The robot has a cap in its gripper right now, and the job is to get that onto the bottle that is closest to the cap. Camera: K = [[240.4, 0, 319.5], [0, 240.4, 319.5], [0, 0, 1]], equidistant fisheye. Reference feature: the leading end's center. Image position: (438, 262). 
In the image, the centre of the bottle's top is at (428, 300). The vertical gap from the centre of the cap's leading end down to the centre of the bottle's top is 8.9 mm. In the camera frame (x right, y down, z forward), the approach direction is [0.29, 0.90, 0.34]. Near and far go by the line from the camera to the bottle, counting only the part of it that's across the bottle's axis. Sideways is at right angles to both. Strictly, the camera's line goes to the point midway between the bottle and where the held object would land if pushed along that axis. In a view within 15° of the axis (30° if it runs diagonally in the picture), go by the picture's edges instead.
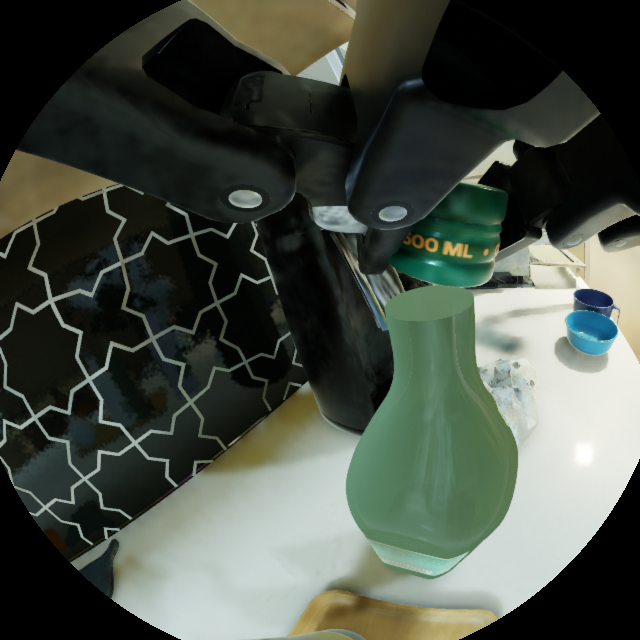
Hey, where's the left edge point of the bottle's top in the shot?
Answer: (384, 305)
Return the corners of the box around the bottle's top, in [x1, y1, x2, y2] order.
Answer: [384, 285, 474, 321]
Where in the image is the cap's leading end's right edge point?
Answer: (488, 271)
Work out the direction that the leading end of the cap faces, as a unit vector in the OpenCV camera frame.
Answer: [0.06, 0.81, 0.59]
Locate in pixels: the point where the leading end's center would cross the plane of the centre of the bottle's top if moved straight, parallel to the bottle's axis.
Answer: (442, 292)
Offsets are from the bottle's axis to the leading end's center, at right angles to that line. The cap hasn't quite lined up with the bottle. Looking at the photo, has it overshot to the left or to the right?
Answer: It has overshot to the right.
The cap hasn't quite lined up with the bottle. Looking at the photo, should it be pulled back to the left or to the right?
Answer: It should be pulled back to the left.
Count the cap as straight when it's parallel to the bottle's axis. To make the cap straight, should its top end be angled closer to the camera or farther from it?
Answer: It should be angled farther from the camera.
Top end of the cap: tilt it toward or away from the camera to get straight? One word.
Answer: away
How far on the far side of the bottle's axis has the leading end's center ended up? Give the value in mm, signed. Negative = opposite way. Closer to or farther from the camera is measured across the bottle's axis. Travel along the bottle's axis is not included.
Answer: 4.9
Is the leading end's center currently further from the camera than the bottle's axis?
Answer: yes
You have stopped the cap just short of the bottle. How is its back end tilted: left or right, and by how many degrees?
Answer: Right, 18°
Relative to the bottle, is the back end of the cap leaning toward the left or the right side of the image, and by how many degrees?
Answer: Toward the right side, 18 degrees
